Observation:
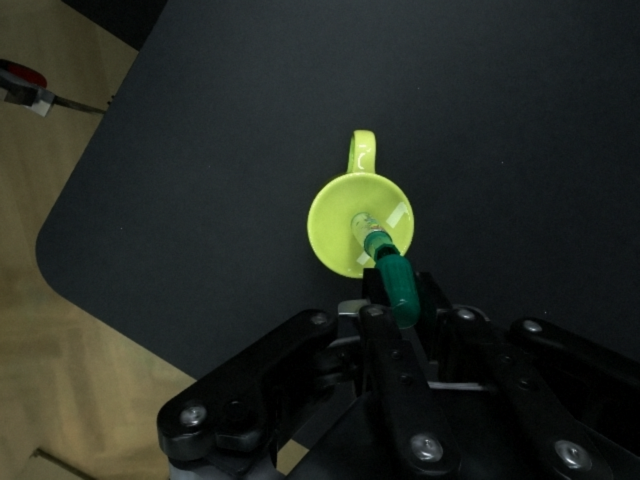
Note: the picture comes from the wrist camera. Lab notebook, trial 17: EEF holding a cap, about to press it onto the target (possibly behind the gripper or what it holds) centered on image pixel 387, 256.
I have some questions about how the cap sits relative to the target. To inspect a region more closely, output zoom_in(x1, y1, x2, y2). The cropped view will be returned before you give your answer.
zoom_in(340, 220, 450, 330)
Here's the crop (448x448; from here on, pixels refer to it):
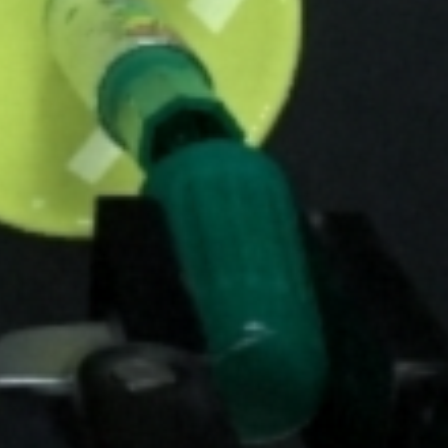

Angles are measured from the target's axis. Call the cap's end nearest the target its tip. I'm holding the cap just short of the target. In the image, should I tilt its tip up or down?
Down

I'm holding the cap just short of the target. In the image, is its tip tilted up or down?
Up

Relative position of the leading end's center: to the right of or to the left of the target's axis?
right

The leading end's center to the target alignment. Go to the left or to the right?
left

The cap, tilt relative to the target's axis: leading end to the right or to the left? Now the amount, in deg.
1.7° right

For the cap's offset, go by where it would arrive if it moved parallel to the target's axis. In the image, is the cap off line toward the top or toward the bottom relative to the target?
Toward the bottom

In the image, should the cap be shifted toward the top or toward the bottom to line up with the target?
Toward the top
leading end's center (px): (211, 203)
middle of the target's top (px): (191, 149)
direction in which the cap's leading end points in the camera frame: [0.04, -0.49, 0.87]
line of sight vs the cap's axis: 34.4°
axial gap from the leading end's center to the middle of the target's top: 6.2 mm
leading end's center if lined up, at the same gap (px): (200, 160)
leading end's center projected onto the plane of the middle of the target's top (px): (202, 190)
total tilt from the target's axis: 19.3°
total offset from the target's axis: 5.2 mm
